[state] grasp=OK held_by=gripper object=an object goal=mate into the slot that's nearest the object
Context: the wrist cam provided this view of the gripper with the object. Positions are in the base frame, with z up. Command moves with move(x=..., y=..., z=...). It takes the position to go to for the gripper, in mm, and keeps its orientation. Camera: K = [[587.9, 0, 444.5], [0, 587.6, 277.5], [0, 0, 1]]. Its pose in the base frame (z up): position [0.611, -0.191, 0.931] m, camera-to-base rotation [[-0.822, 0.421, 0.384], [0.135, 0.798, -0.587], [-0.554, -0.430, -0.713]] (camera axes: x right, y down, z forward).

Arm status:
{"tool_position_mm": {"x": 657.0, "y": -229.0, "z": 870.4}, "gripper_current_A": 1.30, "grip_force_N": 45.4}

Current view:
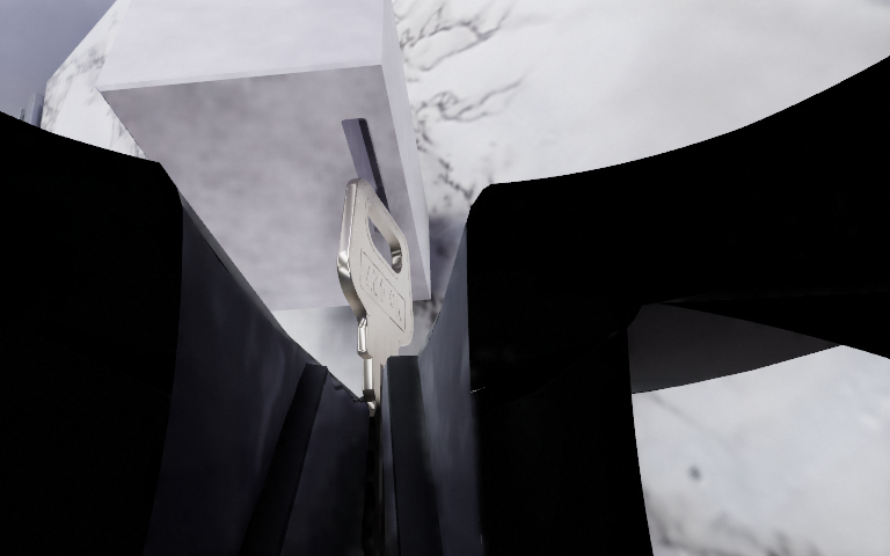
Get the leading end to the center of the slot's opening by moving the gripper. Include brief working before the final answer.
Now at {"x": 657.0, "y": -229.0, "z": 870.4}
Move by {"x": -1.2, "y": -2.4, "z": 3.7}
x: 657.0 - 1.2 = 655.8
y: -229.0 - 2.4 = -231.4
z: 870.4 + 3.7 = 874.1
Final answer: move(x=655.8, y=-231.4, z=874.1)

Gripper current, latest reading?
1.30 A
